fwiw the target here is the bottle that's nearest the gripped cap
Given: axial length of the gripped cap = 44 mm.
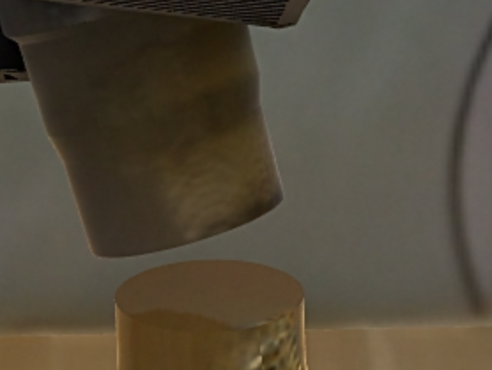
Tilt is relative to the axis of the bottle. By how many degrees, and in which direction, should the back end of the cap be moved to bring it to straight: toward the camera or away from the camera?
11°, toward the camera
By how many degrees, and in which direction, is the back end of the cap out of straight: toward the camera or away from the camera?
11°, away from the camera
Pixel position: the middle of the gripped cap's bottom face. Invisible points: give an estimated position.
(188, 225)
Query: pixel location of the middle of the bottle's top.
(209, 294)
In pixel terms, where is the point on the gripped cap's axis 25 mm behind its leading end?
(133, 43)
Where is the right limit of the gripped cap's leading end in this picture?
(286, 196)
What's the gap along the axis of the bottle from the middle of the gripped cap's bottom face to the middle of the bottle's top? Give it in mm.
10 mm
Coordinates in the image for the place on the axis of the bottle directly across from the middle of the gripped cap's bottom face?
(206, 222)
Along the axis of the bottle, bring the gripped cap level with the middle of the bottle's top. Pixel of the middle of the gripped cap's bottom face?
(190, 297)
